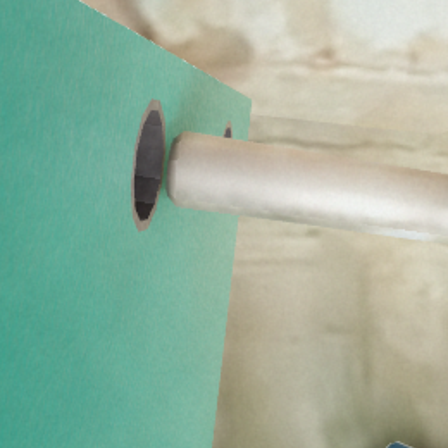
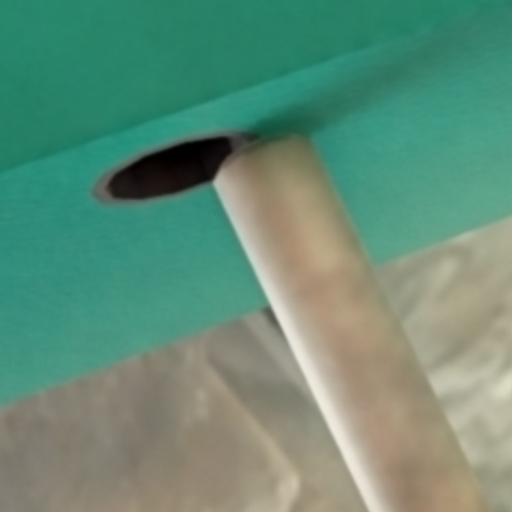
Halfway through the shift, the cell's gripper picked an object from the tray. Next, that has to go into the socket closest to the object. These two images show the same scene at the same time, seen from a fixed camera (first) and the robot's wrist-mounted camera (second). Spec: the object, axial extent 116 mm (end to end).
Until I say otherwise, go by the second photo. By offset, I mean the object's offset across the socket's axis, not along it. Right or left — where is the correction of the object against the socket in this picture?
Left
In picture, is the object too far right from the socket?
Yes
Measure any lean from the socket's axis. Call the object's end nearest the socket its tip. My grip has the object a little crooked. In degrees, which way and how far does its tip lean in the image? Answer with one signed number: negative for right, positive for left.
4°
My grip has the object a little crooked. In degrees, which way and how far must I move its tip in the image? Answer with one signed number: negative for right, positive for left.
-4°
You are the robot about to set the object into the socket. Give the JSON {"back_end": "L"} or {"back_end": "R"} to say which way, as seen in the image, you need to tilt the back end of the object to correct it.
{"back_end": "L"}
